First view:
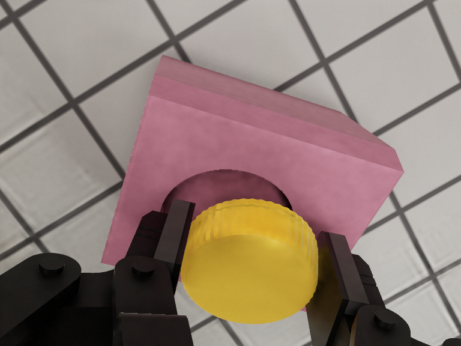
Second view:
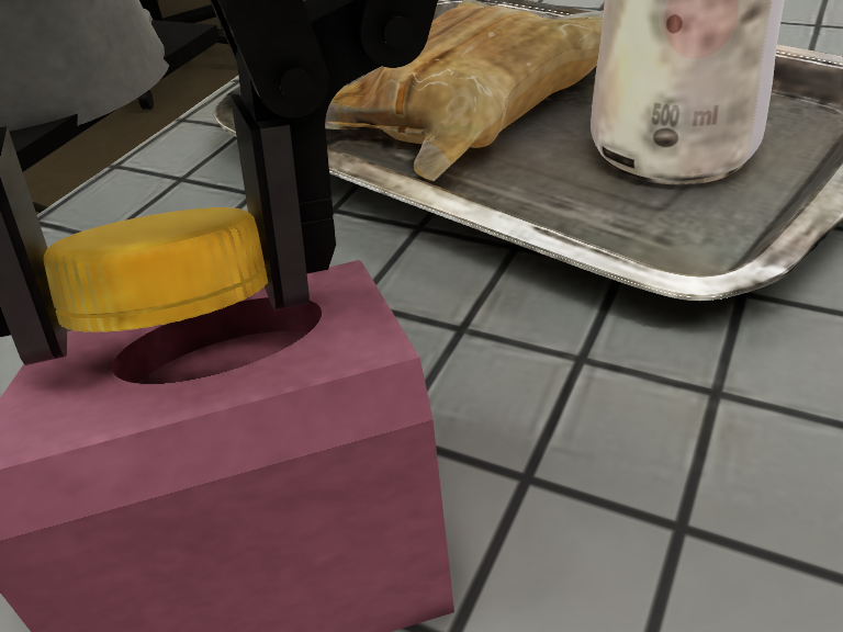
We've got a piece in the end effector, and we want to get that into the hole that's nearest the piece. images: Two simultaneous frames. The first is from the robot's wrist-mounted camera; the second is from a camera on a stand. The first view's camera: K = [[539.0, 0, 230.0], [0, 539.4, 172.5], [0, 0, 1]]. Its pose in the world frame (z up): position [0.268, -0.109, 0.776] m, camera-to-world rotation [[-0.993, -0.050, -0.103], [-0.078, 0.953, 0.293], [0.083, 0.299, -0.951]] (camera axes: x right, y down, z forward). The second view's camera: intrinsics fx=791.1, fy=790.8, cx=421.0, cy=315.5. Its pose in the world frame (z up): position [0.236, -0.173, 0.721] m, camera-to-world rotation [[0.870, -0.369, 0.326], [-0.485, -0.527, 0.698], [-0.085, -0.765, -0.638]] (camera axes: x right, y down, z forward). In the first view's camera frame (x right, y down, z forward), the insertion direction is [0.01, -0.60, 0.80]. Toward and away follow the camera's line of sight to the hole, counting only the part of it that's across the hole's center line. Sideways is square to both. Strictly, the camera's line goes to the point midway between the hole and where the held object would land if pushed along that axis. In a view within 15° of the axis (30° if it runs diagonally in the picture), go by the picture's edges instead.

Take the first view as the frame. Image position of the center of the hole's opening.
(226, 223)
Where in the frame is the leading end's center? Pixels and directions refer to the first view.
(250, 248)
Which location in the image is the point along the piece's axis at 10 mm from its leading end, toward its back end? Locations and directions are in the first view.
(248, 273)
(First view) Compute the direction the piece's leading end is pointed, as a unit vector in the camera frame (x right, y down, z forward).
[0.08, -0.61, 0.79]
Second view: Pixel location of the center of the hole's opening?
(219, 335)
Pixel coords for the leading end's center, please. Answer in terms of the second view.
(167, 297)
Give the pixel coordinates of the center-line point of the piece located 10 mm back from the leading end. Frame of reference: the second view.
(155, 247)
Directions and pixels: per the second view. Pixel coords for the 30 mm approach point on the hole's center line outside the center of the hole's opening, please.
(175, 191)
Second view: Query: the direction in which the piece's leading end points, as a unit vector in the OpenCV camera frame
[0.13, 0.94, 0.30]
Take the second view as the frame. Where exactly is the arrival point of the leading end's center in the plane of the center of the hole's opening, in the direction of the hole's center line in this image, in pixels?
(183, 348)
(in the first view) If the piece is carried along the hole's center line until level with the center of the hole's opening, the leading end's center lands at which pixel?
(250, 224)
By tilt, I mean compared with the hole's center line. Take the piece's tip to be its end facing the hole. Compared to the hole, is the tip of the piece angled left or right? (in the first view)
Right.
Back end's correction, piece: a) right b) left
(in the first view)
a
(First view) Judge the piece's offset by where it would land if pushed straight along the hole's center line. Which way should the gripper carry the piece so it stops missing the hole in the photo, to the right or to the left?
It should carry it to the left.
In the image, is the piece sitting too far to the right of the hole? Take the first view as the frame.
Yes
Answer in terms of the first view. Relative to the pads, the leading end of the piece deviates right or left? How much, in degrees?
Left, 0.4°
